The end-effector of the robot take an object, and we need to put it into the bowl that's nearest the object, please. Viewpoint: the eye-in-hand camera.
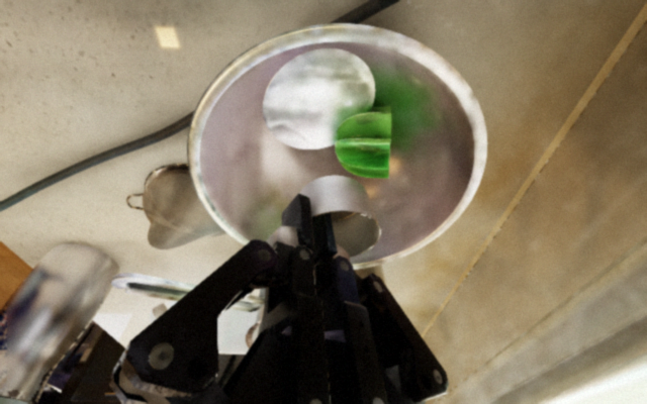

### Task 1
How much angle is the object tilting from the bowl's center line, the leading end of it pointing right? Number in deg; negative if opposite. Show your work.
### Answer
Leading end at [332, 199]
30 mm back along its center line: [336, 236]
If it were straight, that would be at [334, 232]
The difference has a component of 2.0 px right
At about 1.66 px/mm, that's 2.0 / 1.66 = 1.2 mm
Its back end leans asin(1.2 / 30) = 2° that way, so its leading end points left
Answer: -2

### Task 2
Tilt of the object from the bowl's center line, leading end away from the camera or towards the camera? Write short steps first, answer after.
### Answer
If it were straight, the object would be seen about 42° from end-on
It's seen about 49° from end-on
Its back end leans 49 - 42 = 7° away from the camera, so its leading end points towards the camera
Answer: Towards

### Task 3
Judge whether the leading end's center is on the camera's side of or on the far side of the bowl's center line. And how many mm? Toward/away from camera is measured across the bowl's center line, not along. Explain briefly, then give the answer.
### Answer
Leading end at [332, 199], bowl at [335, 190]
Gap along the axis ≈ 8.3 mm
Pushed straight in, it lands at [332, 191]
Its miss has a component of 0.5 px away from the camera
Scale that way ≈ 1.09 px/mm
Offset = 0.5 / 1.09 = 0.5 mm
Answer: 0.5 mm to the far side

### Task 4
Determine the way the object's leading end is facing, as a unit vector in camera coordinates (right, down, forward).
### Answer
[-0.05, -0.76, 0.65]

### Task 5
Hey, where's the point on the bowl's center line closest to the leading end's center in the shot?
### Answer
[336, 198]
